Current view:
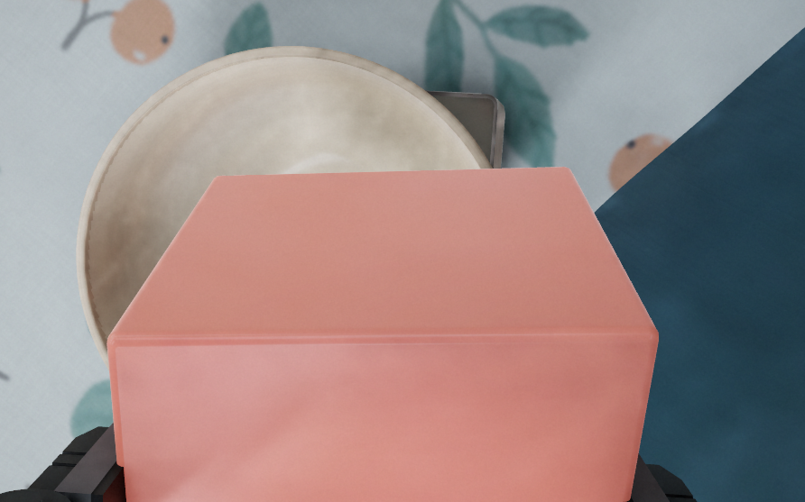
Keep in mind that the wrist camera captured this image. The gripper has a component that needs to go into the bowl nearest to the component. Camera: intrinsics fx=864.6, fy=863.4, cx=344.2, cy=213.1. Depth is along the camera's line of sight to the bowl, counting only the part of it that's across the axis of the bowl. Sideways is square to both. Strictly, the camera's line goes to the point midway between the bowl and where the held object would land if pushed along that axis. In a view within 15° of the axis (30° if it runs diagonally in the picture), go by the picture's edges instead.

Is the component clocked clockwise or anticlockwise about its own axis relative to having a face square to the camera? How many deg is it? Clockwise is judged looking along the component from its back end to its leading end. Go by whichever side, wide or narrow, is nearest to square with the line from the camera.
1° anticlockwise
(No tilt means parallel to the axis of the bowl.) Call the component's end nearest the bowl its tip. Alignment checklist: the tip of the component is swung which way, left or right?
left
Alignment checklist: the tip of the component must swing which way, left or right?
right
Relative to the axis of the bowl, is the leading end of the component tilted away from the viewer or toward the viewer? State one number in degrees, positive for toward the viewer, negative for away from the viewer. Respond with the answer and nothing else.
8
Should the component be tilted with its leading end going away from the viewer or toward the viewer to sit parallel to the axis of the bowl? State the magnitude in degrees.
8° away
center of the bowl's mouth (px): (291, 276)
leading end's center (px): (381, 332)
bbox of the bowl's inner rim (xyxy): [86, 58, 509, 476]
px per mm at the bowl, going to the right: 3.8
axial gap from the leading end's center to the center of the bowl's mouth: 37.6 mm
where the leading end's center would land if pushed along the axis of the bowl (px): (393, 284)
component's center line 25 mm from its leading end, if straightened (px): (370, 375)
